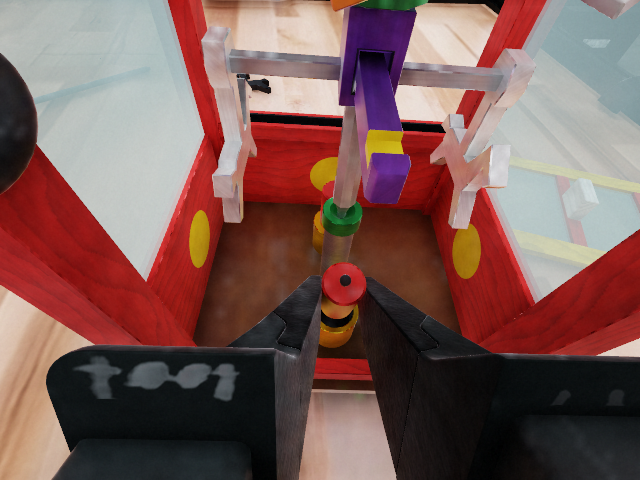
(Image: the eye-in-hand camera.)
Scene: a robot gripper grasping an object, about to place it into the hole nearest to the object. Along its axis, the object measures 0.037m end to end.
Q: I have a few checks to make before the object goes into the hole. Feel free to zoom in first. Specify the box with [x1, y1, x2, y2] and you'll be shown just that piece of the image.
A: [240, 230, 400, 390]
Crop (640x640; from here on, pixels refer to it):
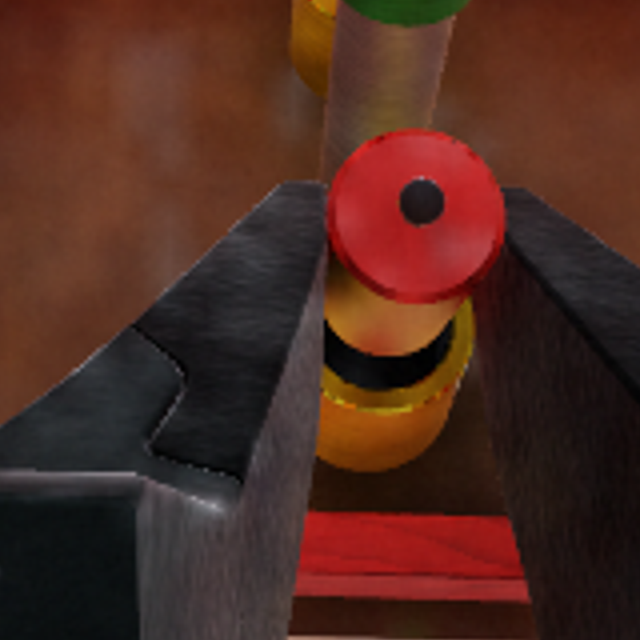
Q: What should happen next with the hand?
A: Tilt the object's top 15 deg farther from the camera, pivoting on its leading end. Move the object 1.5 mm closer to the camera. Then guide it straight in.
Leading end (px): (386, 286)
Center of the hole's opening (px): (379, 318)
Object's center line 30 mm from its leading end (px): (414, 218)
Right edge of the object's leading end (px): (453, 303)
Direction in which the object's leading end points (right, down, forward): [-0.03, 0.37, 0.93]
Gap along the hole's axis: 4.3 mm
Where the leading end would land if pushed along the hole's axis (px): (382, 305)
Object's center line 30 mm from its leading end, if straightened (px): (421, 126)
